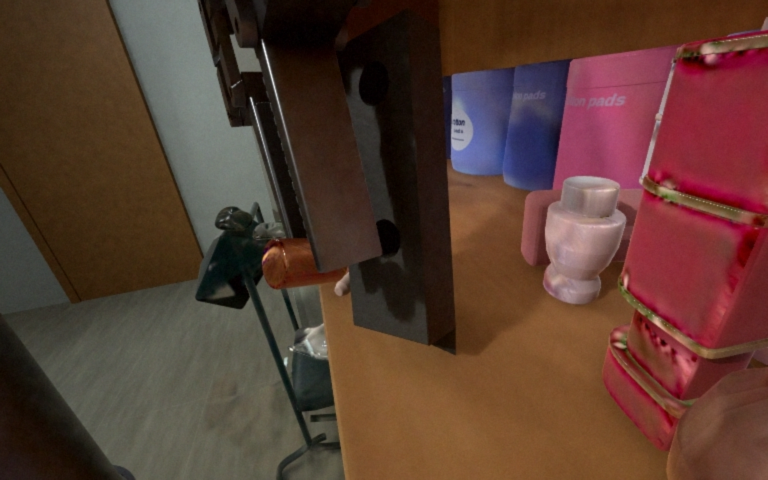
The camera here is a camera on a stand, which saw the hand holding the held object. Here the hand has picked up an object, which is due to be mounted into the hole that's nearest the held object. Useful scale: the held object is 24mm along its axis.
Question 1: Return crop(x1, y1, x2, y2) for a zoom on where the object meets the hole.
crop(210, 100, 440, 330)
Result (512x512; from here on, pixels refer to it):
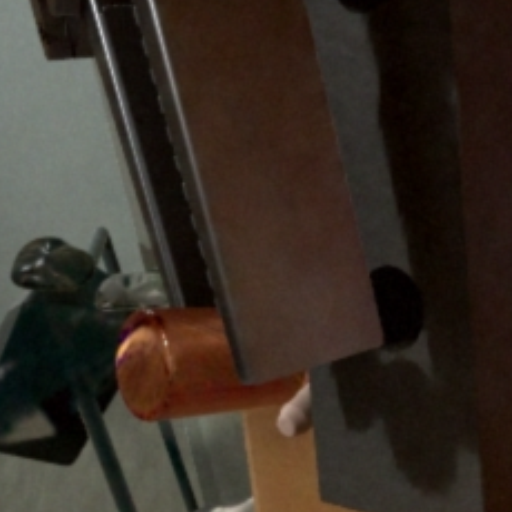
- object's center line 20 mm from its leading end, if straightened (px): [171, 382]
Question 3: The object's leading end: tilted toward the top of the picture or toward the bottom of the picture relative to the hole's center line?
down
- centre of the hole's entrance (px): [389, 309]
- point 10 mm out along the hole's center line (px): [353, 317]
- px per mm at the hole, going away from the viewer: 4.0
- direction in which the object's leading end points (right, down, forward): [0.67, 0.00, 0.74]
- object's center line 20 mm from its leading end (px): [169, 363]
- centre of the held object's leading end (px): [279, 356]
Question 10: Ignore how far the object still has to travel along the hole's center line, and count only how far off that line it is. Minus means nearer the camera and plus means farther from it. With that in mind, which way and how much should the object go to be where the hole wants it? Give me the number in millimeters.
-2.7 mm
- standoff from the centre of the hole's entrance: 26.0 mm
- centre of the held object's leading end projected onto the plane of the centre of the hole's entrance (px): [384, 331]
